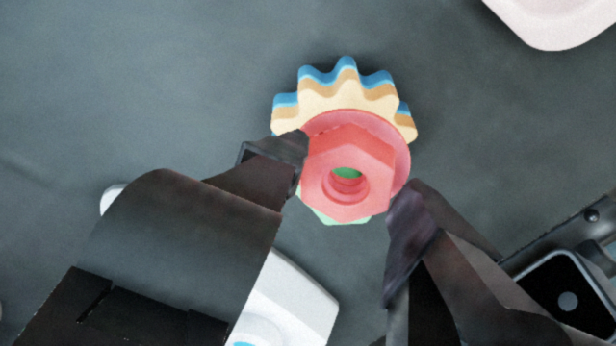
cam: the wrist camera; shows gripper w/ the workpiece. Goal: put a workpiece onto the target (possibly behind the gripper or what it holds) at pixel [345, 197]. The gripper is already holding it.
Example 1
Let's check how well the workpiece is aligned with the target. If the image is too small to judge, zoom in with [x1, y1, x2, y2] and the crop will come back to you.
[200, 0, 500, 300]
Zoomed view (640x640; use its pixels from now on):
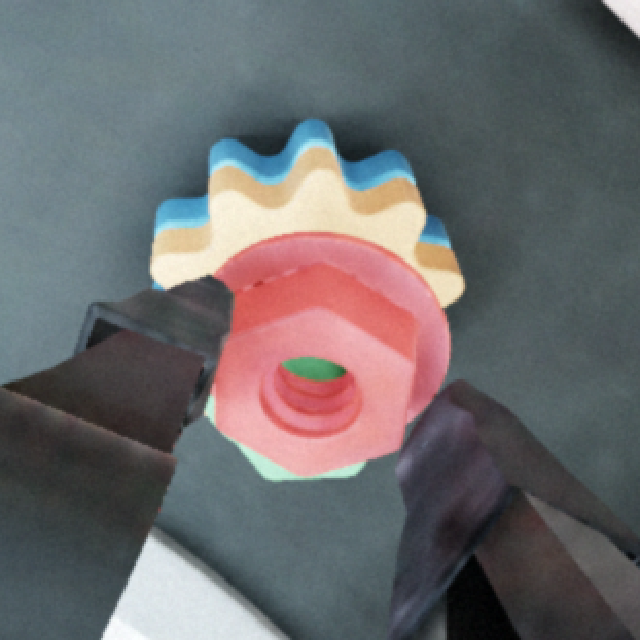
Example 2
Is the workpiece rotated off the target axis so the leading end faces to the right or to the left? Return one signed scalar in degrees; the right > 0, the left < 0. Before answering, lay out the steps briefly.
Leading end at (318,341)
10 mm back along its center line: (312,386)
If it were straight, that would be at (325,385)
The difference has a component of 12.8 px to the left
At about 7.93 px/mm, that's 12.8 / 7.93 = 1.6 mm
Its rear end leans asin(1.6 / 10) = 9° that way, so its leading end points to the right
So: 9
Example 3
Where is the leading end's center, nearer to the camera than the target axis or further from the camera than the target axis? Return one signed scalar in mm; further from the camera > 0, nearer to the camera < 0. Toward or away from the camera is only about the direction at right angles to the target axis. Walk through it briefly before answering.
Leading end at (318,341), target at (311,422)
Gap along the axis ≈ 5.7 mm
Pushed straight on, it lands at (315,318)
Its miss has a component of 102.4 px nearer to the camera
Scale that way ≈ 5.57 px/mm
Offset = 102.4 / 5.57 = 18.4 mm
So: -18.4
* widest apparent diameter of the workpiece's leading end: 257 px
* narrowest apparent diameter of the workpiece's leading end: 208 px
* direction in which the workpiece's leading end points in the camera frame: [0.15, -0.59, 0.79]
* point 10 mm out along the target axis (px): (316,466)
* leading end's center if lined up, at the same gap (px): (314,446)
